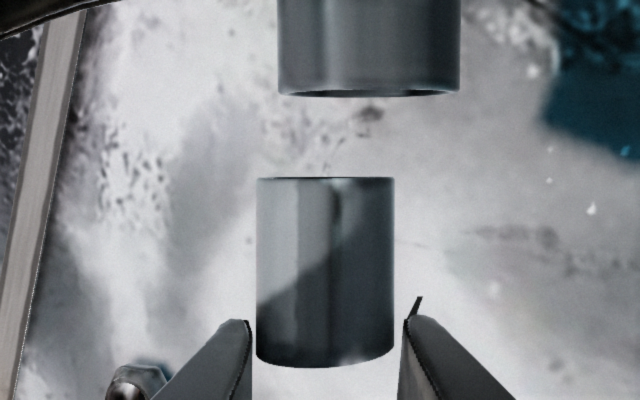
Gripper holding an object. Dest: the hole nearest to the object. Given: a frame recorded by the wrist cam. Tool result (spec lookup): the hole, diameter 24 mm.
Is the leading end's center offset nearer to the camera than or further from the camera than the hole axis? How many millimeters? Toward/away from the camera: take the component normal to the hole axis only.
Unclear from this view: probably between 17.0 mm nearer and 5.0 mm nearer. I'd look again from closer, or from another side.
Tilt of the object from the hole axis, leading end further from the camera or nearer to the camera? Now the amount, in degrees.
Further, 6°
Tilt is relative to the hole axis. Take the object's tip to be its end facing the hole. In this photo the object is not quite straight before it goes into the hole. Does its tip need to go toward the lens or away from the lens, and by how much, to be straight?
Toward the lens, 6°
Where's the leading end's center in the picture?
[325, 175]
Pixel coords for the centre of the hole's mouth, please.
[367, 93]
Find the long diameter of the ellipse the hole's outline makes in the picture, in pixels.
159 px
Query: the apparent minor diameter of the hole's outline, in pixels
8 px
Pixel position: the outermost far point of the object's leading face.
[327, 176]
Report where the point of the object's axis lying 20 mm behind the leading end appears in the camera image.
[324, 320]
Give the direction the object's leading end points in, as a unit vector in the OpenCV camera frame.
[0.00, -1.00, -0.01]
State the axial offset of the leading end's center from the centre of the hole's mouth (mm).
11.7 mm
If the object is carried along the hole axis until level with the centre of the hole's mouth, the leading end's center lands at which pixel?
[324, 89]
